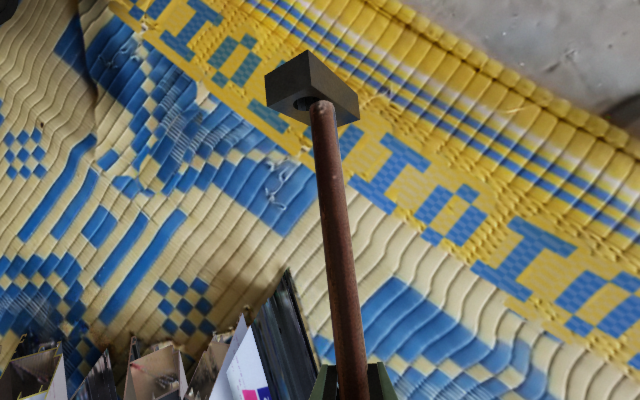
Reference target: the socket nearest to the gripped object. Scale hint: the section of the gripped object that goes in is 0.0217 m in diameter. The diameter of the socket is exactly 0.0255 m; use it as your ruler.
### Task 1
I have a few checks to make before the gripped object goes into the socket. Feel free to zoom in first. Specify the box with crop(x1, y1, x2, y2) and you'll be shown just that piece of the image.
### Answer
crop(240, 70, 390, 220)
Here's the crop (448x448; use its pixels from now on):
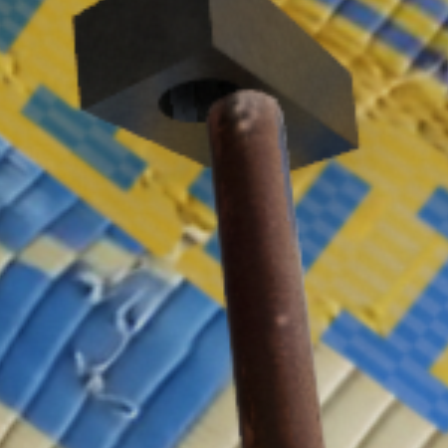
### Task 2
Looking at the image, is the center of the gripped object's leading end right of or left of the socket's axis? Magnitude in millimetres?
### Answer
Right, 11 mm
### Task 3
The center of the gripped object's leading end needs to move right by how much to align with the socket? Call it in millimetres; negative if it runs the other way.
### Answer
-11
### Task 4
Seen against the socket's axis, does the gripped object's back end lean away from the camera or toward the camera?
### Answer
Toward
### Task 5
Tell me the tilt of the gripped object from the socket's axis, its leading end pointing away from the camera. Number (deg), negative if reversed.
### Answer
+6.0
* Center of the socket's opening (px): (202, 102)
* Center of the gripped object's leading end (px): (243, 111)
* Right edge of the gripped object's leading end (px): (279, 107)
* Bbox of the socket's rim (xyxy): [158, 78, 246, 122]
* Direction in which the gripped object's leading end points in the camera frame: [-0.11, -0.98, 0.18]
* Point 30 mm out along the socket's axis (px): (212, 202)
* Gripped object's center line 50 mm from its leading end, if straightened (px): (260, 283)
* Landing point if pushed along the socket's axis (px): (241, 94)
